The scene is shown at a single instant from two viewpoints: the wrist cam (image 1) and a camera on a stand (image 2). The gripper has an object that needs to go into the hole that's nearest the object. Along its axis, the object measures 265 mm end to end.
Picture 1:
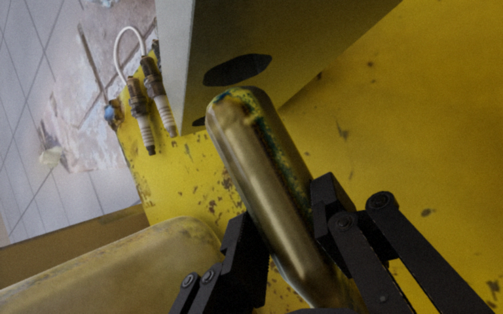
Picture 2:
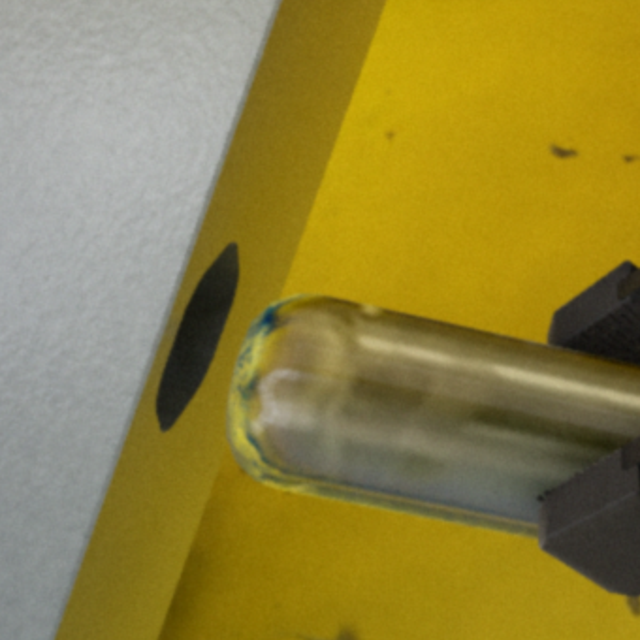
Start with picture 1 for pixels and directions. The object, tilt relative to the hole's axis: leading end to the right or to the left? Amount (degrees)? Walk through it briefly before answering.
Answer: Leading end at [227, 95]
50 mm back along its center line: [286, 208]
If it were straight, that would be at [267, 215]
The difference has a component of 19.8 px to the right
At about 2.6 px/mm, that's 19.8 / 2.6 = 7.6 mm
Its back end leans asin(7.6 / 50) = 9° that way, so its leading end points to the left
=> Left, 9°
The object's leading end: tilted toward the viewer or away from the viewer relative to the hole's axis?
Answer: Away
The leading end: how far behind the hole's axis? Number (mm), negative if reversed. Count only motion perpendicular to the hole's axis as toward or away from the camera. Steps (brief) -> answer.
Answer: Picture 1: leading end at [227, 95], hole at [237, 71]
Picture 2: leading end at [234, 377], hole at [200, 336]
Let g be the gap along the axis, d the offset away from picture 1's camera, and s the offset to the right in picture 1
s ≈ -6.5 mm
In picture 1 it looks 7.6 mm out along the axis: 0.95 g + 0.33 d + 0.01 s = 7.6
In picture 2 it looks 3.6 mm across the axis (down is positive): 0.9 d - 0.44 s = 3.6
Solving: g = 7.8 mm, d = 0.8 mm
=> 0.8
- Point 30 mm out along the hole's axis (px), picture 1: [261, 142]
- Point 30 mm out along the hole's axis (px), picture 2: [394, 407]
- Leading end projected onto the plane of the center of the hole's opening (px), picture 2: [182, 358]
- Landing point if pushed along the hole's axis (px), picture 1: [221, 77]
